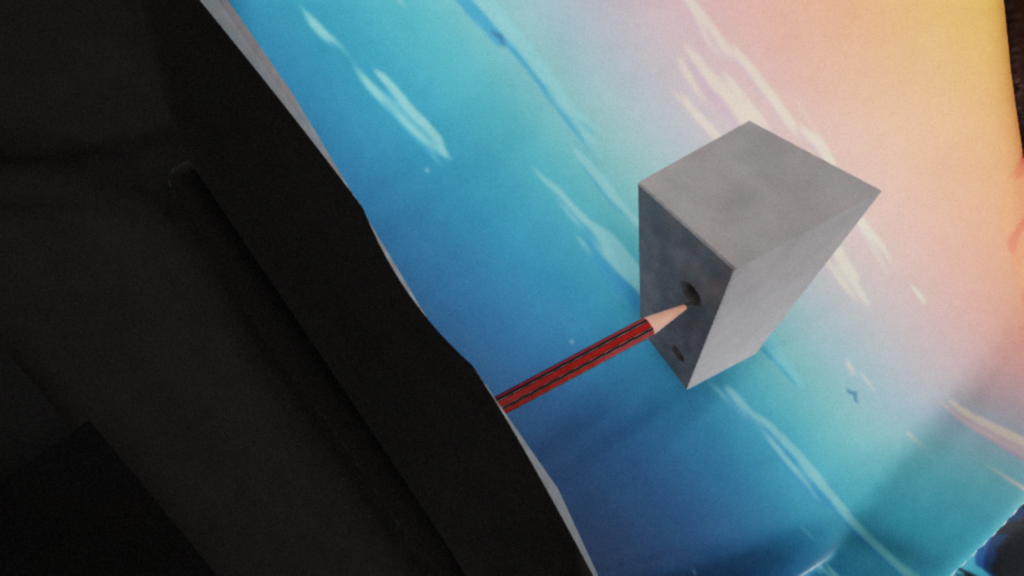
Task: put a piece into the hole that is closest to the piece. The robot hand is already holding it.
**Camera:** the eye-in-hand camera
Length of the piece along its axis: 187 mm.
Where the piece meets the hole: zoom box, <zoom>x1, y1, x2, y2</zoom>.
<zoom>610, 260, 740, 390</zoom>
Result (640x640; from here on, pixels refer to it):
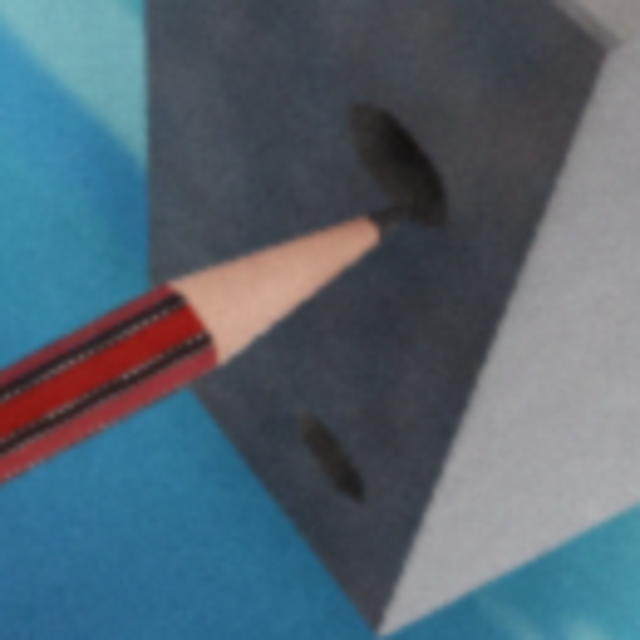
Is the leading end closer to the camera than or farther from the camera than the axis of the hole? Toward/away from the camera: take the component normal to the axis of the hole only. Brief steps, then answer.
Leading end at [421, 202], hole at [396, 165]
Gap along the axis ≈ 1.1 mm
Pushed straight in, it lands at [434, 195]
Its miss has a component of 13.8 px closer to the camera
Scale that way ≈ 5.56 px/mm
Offset = 13.8 / 5.56 = 2.5 mm
So: closer
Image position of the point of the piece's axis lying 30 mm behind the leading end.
[56, 396]
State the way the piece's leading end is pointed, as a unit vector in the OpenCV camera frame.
[0.88, -0.48, -0.03]
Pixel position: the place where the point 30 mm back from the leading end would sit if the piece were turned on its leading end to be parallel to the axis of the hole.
[55, 397]
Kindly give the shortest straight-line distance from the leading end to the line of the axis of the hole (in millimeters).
4.0 mm
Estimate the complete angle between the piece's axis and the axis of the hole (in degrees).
1°
